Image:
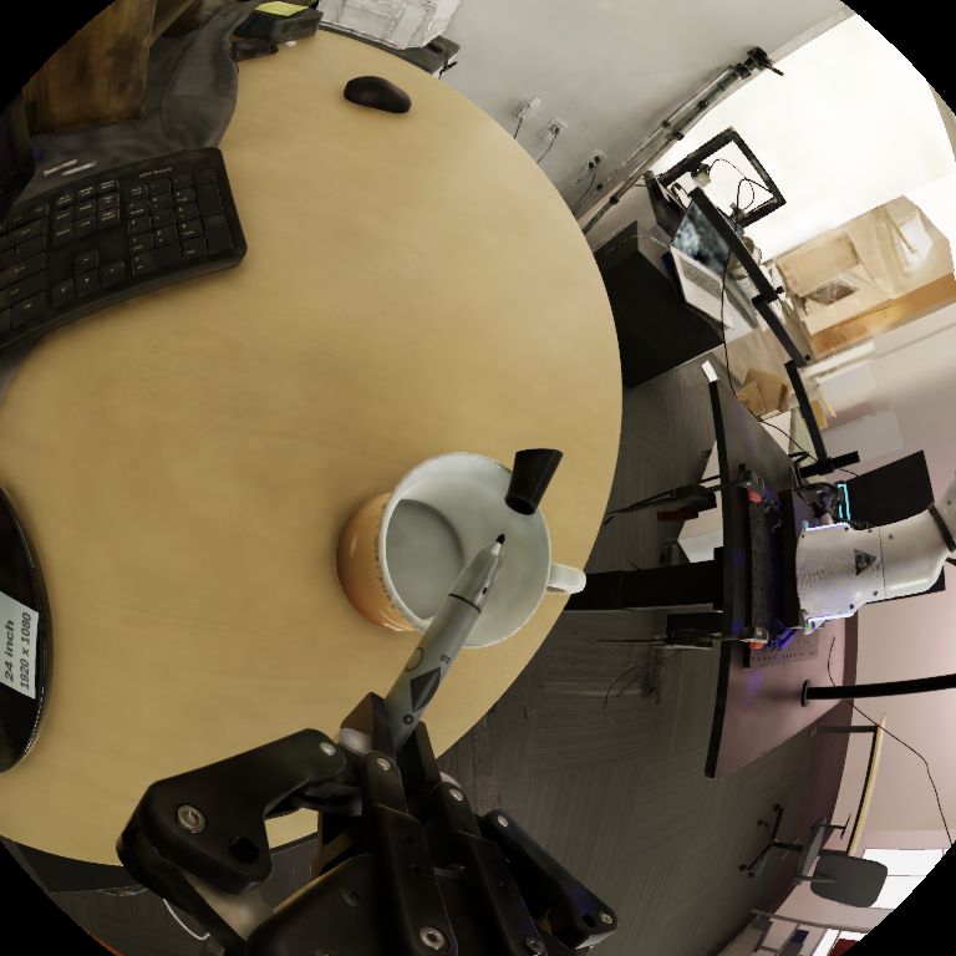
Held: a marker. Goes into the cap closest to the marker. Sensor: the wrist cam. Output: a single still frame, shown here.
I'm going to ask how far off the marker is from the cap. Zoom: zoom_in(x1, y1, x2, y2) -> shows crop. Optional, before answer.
zoom_in(460, 470, 600, 610)
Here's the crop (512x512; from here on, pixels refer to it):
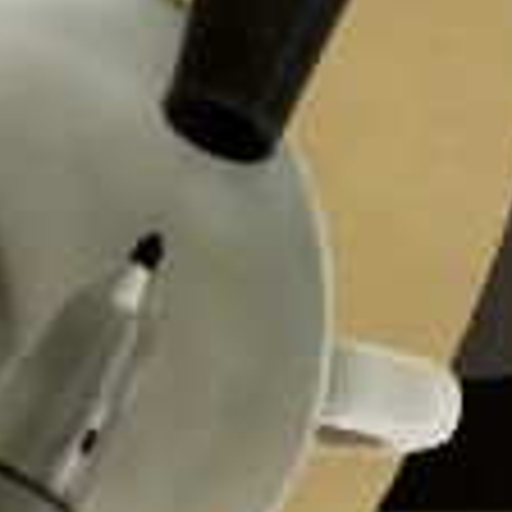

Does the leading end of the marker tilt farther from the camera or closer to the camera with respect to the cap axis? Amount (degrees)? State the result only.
Farther, 2.1°

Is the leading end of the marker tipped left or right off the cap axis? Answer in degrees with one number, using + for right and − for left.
2.1

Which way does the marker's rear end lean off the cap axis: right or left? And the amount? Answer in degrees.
Left, 2.1°

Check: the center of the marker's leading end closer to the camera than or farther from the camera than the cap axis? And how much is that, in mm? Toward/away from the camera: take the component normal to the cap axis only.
Closer, 9.5 mm
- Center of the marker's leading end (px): (162, 227)
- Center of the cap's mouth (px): (217, 128)
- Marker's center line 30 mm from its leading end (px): (42, 440)
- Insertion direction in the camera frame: [0.44, -0.76, 0.48]
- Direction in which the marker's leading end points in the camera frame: [0.47, -0.73, 0.51]
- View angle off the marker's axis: 64.2°
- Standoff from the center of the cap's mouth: 20.1 mm
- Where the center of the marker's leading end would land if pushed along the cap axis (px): (228, 94)
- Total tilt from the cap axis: 3.0°
